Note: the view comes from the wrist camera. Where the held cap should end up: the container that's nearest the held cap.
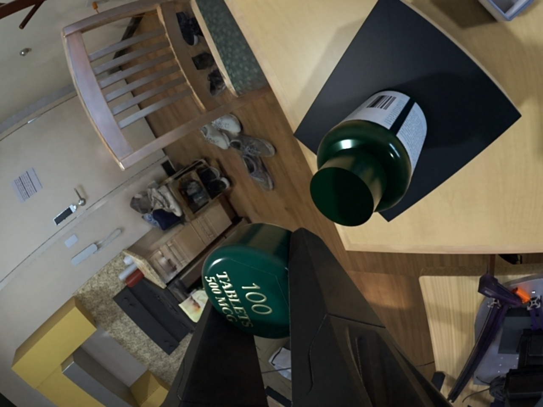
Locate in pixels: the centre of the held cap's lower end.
(272, 269)
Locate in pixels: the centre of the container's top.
(340, 198)
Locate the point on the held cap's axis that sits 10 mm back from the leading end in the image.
(260, 286)
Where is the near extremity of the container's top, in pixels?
(358, 175)
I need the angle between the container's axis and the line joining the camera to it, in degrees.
43.1
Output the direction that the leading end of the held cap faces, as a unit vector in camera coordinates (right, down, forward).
[0.38, -0.38, 0.84]
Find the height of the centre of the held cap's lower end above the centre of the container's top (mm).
42.3
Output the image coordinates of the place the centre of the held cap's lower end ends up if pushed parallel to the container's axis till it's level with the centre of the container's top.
(325, 205)
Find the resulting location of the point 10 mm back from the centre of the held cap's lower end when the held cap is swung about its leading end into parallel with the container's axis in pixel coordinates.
(255, 288)
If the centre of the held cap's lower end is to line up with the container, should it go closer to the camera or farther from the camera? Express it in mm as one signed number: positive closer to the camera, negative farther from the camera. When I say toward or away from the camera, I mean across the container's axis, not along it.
9.3
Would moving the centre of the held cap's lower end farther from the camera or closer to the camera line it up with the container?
closer
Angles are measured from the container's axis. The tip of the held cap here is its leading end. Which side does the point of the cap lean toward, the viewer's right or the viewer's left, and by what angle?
The viewer's left, 4.9°
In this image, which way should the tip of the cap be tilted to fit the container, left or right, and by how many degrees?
Right, 4.9 degrees
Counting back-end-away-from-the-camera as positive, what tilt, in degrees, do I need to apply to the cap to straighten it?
20.7 degrees
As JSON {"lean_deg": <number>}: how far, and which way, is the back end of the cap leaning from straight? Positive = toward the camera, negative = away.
{"lean_deg": 20.7}
